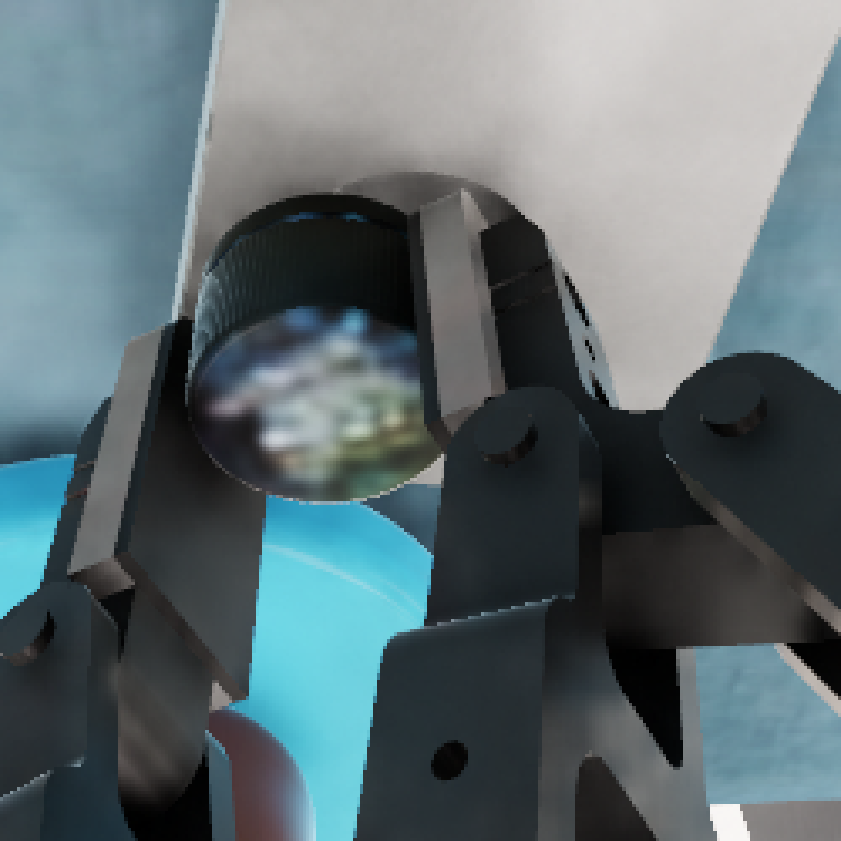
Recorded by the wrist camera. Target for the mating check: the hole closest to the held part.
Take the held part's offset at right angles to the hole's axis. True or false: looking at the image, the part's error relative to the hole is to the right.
False
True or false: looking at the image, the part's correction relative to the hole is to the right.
True
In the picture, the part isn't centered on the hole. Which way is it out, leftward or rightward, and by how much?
Leftward, 9.7 mm
